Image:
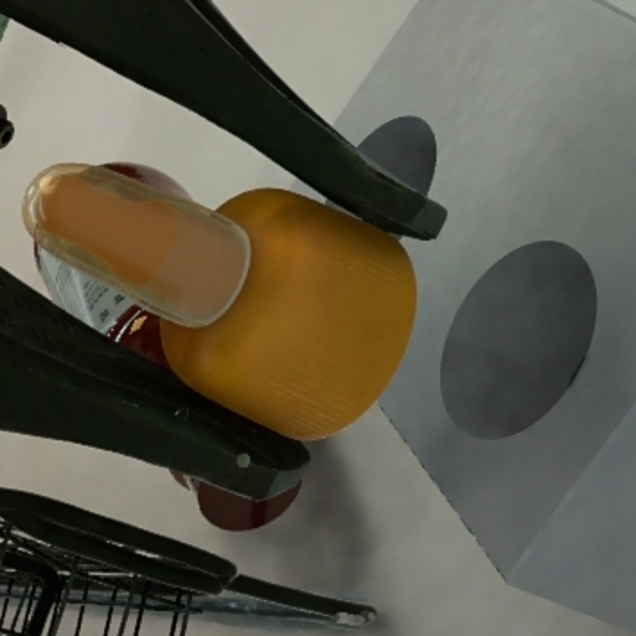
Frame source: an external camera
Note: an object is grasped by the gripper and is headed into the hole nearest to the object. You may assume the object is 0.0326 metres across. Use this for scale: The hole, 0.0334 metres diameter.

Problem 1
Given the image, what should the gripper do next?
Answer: Swing the object's back end 5° away from the camera, pivoting on its leading end. Move the object 12 mm up in the image and 3 mm towards the camera. Then push it straight in.
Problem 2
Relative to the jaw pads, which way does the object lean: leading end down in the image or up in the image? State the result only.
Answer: down
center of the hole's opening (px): (514, 337)
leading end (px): (336, 333)
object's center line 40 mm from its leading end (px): (104, 222)
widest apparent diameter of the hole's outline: 214 px
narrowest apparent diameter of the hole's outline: 135 px
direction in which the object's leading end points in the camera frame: [0.64, 0.38, 0.67]
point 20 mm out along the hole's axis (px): (422, 286)
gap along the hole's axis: 27 mm
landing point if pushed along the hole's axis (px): (468, 398)
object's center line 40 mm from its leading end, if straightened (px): (95, 214)
